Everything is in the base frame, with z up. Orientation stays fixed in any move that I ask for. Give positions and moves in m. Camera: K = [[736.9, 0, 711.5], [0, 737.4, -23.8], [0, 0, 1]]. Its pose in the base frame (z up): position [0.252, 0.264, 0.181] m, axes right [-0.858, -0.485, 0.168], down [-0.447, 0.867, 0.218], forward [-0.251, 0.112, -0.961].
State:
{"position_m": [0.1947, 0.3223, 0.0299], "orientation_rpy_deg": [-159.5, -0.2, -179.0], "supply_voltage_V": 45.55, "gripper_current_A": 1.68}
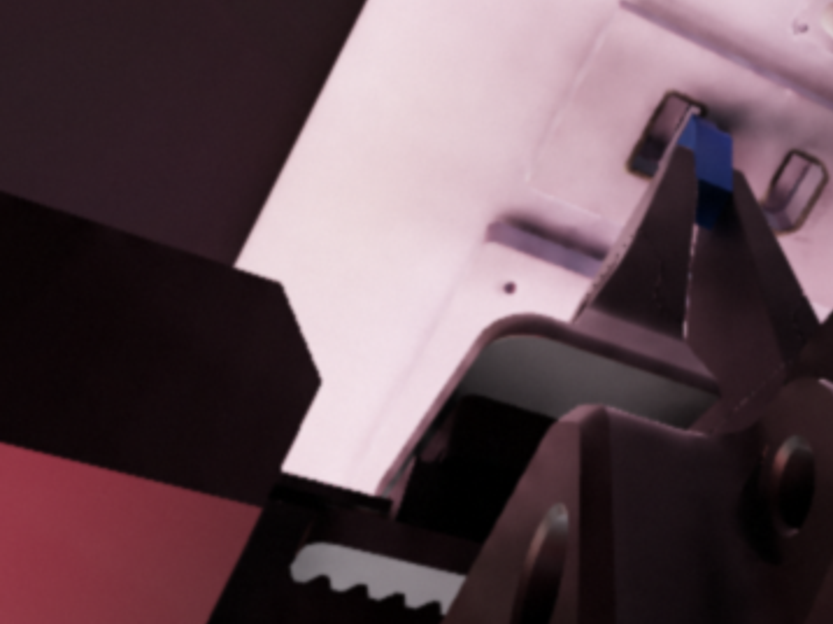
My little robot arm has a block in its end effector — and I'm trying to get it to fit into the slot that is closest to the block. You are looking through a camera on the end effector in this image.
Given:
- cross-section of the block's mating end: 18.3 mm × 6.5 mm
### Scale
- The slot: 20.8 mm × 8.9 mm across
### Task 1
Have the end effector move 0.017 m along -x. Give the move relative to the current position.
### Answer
[-0.0170, 0.0000, 0.0000]
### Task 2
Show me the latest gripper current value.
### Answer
1.68 A
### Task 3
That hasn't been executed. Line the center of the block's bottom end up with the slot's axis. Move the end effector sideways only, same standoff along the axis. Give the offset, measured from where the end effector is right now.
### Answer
[0.0057, -0.0003, 0.0000]
